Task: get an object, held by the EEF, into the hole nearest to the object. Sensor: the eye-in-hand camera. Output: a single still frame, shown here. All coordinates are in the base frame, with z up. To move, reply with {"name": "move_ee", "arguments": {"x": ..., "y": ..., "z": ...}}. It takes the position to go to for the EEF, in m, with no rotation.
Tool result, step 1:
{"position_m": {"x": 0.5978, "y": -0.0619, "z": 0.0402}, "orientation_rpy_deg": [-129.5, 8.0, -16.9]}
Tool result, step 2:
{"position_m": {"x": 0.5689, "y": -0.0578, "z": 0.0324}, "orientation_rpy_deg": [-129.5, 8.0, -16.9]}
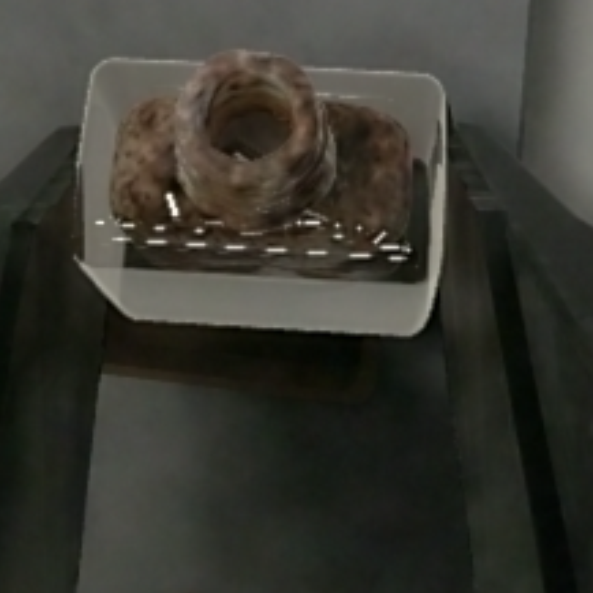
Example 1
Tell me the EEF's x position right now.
0.5689
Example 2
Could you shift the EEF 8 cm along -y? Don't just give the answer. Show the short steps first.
Now at {"x": 0.5689, "y": -0.0578, "z": 0.0324}
Move by {"x": 0.0000, "y": -0.0800, "z": 0.0000}
x: 0.5689 + 0.0000 = 0.5689
y: -0.0578 - 0.0800 = -0.1378
z: 0.0324 + 0.0000 = 0.0324
Answer: {"name": "move_ee", "arguments": {"x": 0.5689, "y": -0.1378, "z": 0.0324}}
